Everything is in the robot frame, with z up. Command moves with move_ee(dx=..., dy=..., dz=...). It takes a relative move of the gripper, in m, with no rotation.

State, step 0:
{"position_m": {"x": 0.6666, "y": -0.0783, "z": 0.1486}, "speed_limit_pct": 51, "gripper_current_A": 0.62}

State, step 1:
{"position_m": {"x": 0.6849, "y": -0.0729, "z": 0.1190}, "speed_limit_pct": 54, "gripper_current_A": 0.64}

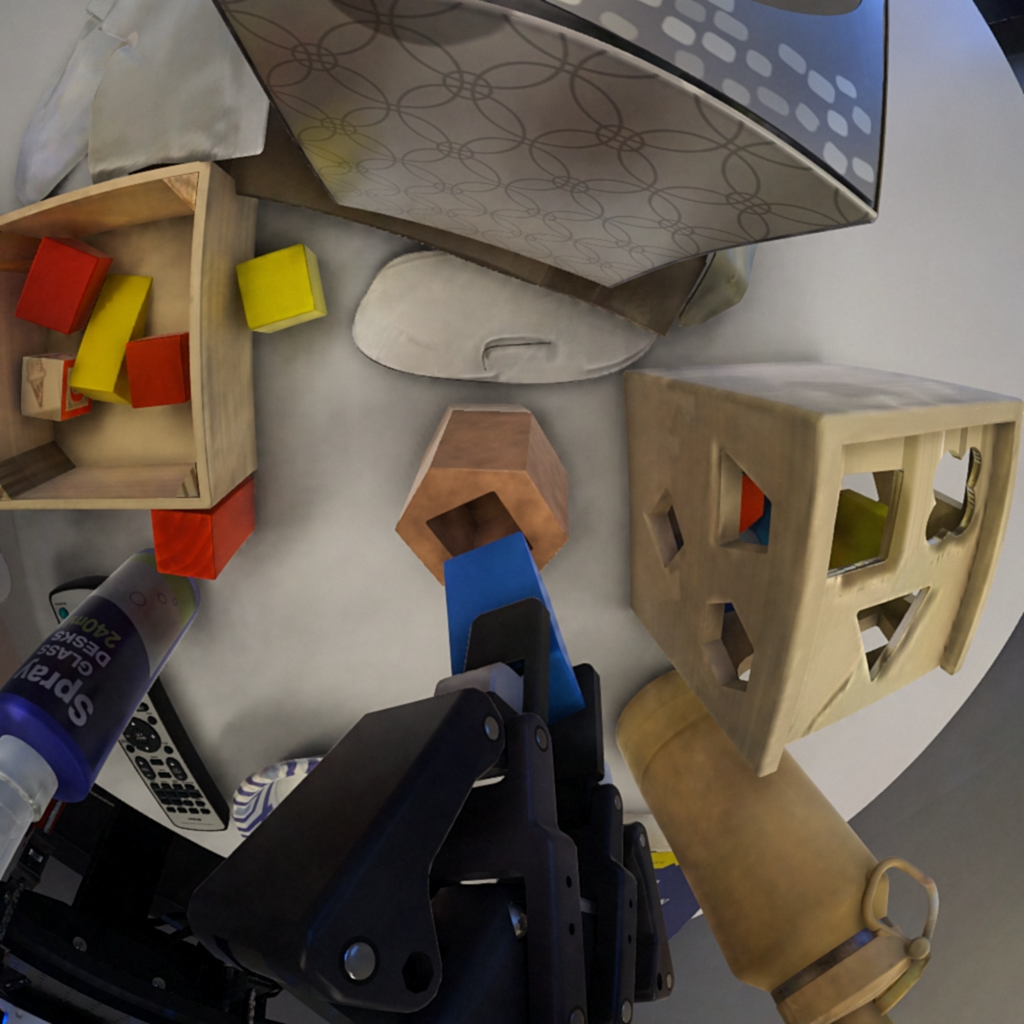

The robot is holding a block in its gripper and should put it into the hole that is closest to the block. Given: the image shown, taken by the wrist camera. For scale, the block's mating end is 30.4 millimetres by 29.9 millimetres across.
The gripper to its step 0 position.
move_ee(dx=-0.0183, dy=-0.0054, dz=0.0296)
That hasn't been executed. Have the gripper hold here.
move_ee(dx=0.0000, dy=0.0000, dz=0.0000)
